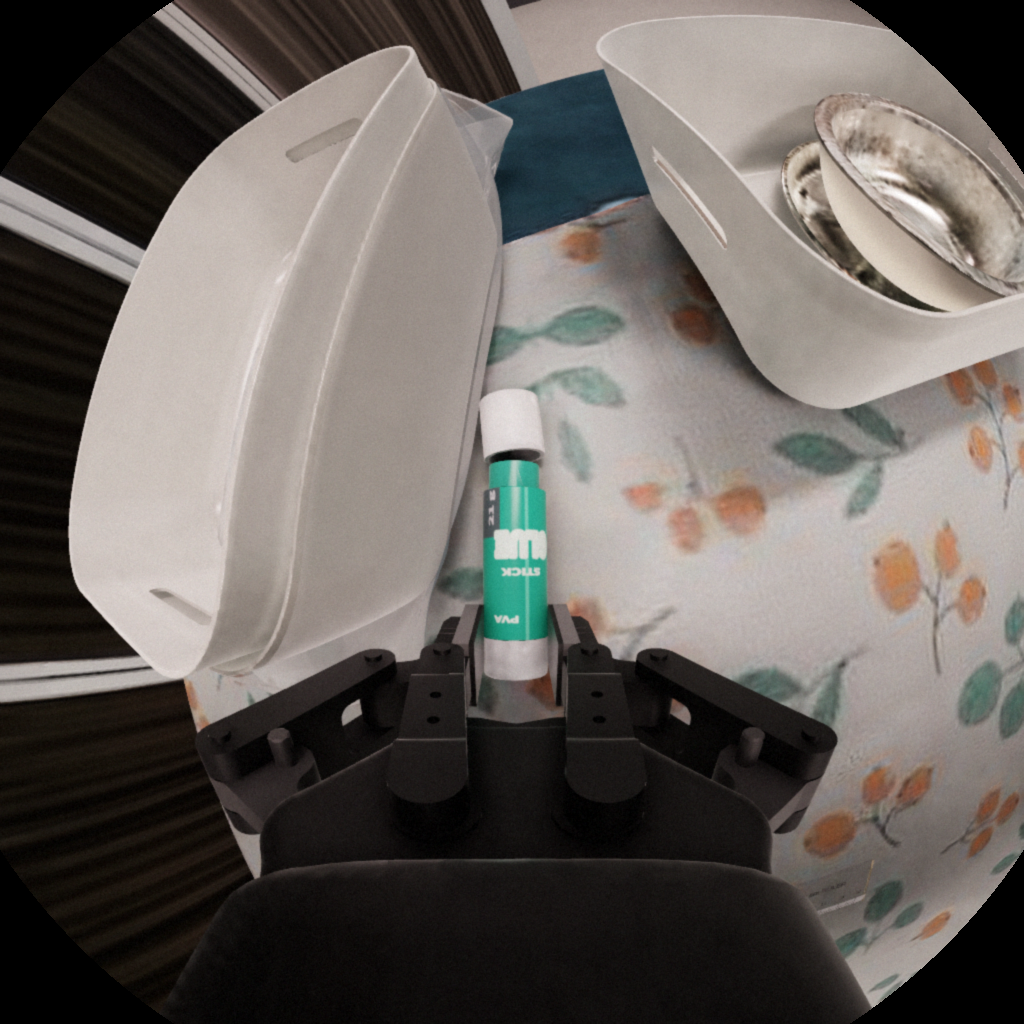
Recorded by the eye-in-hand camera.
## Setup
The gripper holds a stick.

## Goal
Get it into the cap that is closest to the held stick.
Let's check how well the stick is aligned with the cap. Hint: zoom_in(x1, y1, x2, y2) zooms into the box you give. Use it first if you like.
zoom_in(370, 400, 650, 680)
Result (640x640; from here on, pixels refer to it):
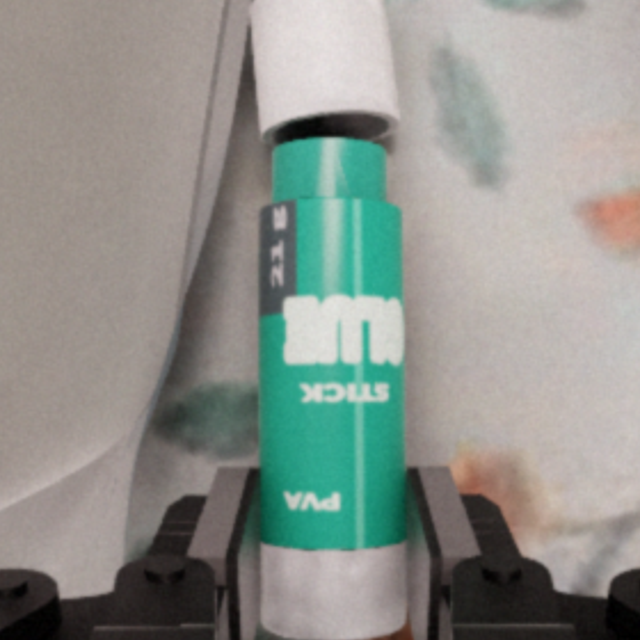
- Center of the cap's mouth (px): (330, 131)
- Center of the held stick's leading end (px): (329, 152)
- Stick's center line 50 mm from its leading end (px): (331, 450)
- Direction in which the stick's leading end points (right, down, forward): [-0.01, -0.99, 0.15]
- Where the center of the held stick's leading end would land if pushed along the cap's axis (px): (327, 129)
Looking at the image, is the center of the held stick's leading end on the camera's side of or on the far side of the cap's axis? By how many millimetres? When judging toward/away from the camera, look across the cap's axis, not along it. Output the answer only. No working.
Camera's side, 1.9 mm
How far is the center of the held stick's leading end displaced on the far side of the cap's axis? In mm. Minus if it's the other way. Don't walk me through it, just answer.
-1.9
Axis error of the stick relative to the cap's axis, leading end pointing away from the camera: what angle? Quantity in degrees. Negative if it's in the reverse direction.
0.7
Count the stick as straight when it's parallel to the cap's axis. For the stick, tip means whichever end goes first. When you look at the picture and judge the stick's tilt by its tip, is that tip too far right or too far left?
The tip is too far right.
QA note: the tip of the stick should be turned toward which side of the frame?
Left
